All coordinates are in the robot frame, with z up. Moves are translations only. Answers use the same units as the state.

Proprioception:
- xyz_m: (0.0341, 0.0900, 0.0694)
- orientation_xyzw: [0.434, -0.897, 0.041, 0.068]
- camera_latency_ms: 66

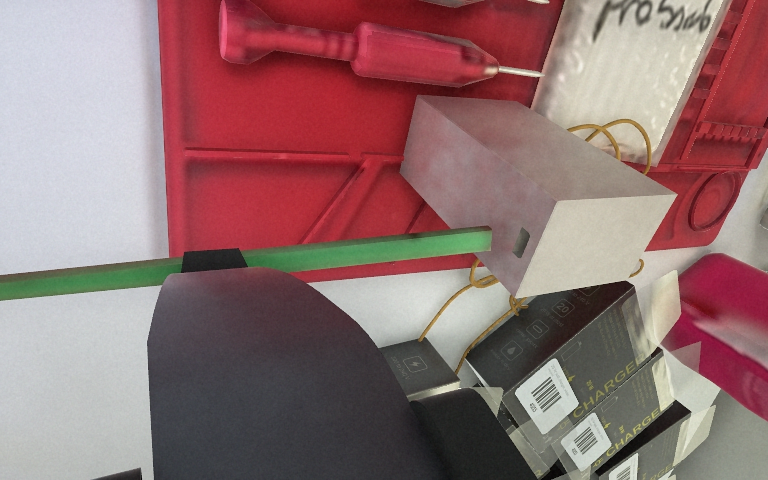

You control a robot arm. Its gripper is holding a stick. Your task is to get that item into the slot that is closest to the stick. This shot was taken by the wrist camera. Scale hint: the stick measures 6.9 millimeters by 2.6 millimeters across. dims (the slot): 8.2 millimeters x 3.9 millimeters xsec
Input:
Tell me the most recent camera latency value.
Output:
66 ms

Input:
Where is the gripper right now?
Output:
(0.0341, 0.0900, 0.0694)
